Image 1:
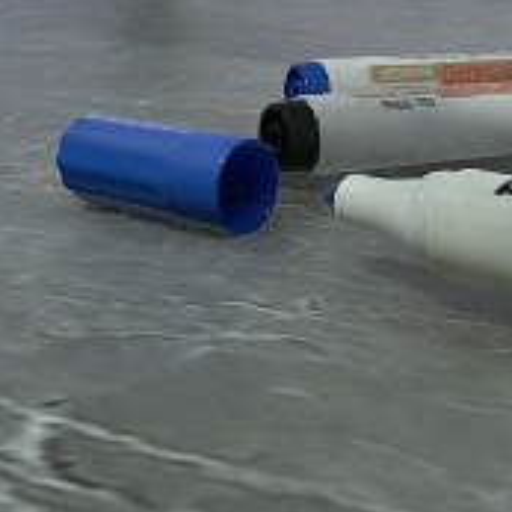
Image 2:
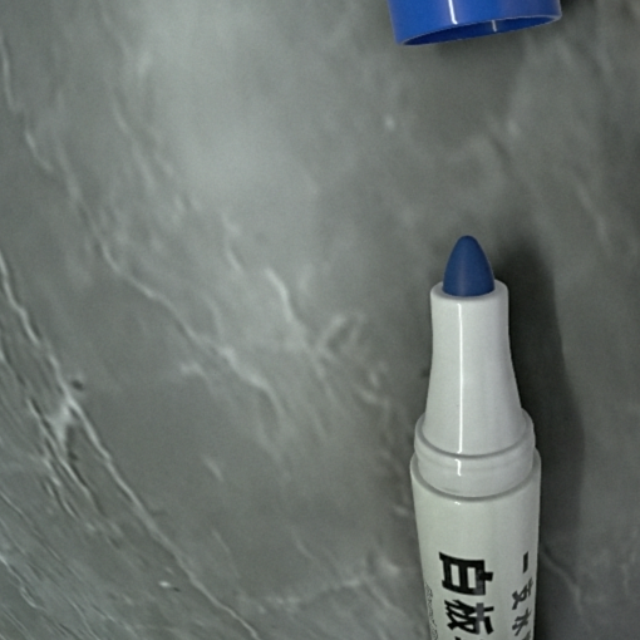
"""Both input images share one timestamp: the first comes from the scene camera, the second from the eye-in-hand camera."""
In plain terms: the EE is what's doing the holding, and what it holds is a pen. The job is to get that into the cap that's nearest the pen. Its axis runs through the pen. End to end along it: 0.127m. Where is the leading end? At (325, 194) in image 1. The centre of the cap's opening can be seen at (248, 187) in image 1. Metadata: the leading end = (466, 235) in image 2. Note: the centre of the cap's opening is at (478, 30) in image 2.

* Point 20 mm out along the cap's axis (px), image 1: (359, 209)
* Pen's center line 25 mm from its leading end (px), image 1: (469, 226)
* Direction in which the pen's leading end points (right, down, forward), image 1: [-0.71, -0.27, 0.65]
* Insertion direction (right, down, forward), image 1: [-0.80, -0.24, 0.54]
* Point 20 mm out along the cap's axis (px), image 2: (516, 250)
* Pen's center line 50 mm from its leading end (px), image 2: (481, 616)
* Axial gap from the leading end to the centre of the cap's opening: 17.3 mm
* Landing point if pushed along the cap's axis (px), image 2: (429, 36)
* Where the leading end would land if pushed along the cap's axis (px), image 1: (229, 176)
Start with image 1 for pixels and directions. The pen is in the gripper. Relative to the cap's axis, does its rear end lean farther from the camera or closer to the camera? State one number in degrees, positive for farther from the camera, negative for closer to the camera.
-8
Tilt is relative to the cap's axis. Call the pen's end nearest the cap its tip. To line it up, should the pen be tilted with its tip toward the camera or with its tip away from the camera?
Tilt it 8° with its tip toward the camera.
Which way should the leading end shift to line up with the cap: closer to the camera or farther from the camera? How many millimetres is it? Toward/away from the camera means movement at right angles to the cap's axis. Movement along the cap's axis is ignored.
Farther, 4.5 mm
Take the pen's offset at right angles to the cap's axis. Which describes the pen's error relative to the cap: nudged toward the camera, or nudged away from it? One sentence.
It's nudged toward the camera.
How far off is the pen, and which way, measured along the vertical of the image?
1.1 mm toward the top
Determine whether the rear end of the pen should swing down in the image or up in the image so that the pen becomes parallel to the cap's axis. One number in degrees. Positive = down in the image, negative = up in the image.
-1
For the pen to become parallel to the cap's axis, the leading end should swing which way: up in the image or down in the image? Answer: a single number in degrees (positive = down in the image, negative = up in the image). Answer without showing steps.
+1
